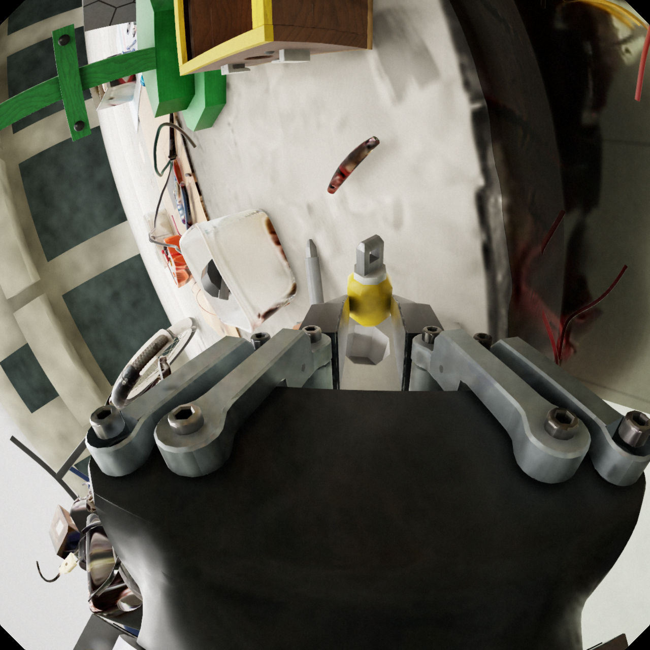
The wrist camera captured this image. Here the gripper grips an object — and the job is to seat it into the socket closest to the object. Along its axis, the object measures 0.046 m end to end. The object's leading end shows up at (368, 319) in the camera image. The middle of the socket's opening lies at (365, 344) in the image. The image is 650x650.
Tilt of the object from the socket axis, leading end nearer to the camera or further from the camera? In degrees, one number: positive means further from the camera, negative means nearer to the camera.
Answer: 0
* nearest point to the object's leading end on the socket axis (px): (367, 331)
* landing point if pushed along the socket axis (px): (366, 332)
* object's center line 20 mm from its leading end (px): (369, 288)
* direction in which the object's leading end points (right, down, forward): [0.08, 0.69, 0.72]
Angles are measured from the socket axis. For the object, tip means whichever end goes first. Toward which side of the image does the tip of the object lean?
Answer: Right
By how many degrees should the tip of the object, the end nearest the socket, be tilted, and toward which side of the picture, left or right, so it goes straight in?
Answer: 7° to the left
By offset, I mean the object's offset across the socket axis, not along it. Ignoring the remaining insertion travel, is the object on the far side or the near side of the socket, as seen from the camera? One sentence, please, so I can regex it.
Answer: It is on the far side.
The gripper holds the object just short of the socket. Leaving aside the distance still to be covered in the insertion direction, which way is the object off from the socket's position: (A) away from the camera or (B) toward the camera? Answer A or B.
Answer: A
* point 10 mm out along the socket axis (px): (367, 331)
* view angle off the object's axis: 45°
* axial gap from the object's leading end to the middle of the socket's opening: 9.4 mm
